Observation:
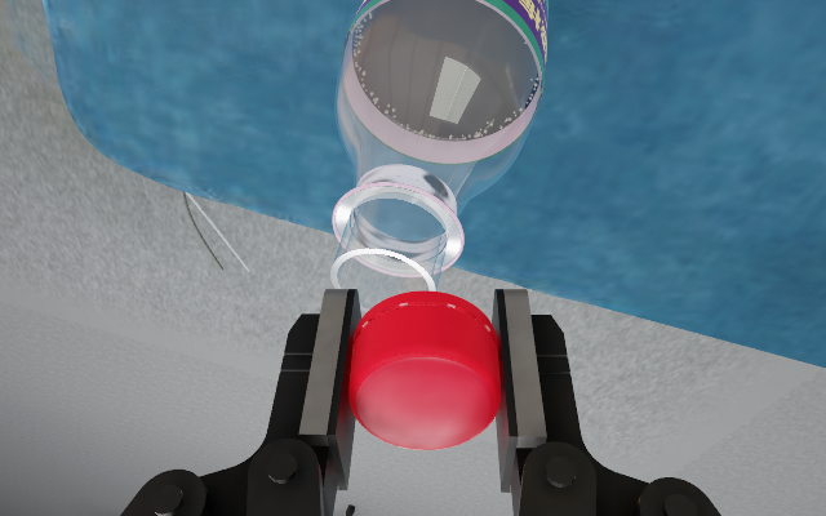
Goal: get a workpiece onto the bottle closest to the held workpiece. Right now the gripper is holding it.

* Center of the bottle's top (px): (382, 285)
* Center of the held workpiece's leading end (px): (425, 345)
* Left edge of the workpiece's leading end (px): (354, 334)
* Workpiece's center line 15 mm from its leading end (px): (424, 399)
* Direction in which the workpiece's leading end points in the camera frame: [0.02, -0.60, 0.80]
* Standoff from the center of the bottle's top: 14.4 mm
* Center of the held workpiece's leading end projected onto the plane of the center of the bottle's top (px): (436, 293)
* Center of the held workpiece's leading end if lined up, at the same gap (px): (368, 336)
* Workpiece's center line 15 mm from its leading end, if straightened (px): (411, 407)
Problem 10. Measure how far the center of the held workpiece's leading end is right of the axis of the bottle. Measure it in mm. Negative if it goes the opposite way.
12.4
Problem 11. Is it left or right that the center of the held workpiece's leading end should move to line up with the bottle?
Left
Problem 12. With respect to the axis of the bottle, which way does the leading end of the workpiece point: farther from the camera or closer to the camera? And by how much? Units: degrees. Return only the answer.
Farther, 14 degrees
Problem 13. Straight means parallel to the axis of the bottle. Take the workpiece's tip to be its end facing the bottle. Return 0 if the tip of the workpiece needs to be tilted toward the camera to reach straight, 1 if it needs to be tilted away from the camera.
0
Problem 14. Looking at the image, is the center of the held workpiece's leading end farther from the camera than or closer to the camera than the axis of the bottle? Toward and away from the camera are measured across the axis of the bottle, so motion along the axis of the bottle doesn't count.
Closer
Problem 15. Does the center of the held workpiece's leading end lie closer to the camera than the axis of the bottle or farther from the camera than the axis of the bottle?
Closer
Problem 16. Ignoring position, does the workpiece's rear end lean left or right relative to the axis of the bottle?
Right
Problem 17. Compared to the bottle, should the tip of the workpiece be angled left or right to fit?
Right.
